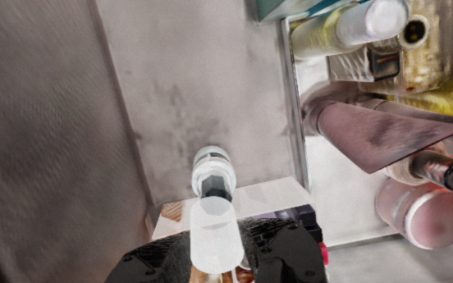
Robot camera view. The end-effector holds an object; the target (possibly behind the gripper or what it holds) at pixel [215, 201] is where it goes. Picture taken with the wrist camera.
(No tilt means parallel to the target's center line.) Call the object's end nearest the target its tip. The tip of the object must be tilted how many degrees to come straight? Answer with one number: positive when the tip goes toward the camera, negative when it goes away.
-15°

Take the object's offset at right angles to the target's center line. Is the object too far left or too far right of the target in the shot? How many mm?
Left, 3.7 mm

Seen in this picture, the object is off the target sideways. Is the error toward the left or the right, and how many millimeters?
Toward the left, 3.7 mm

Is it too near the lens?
Yes
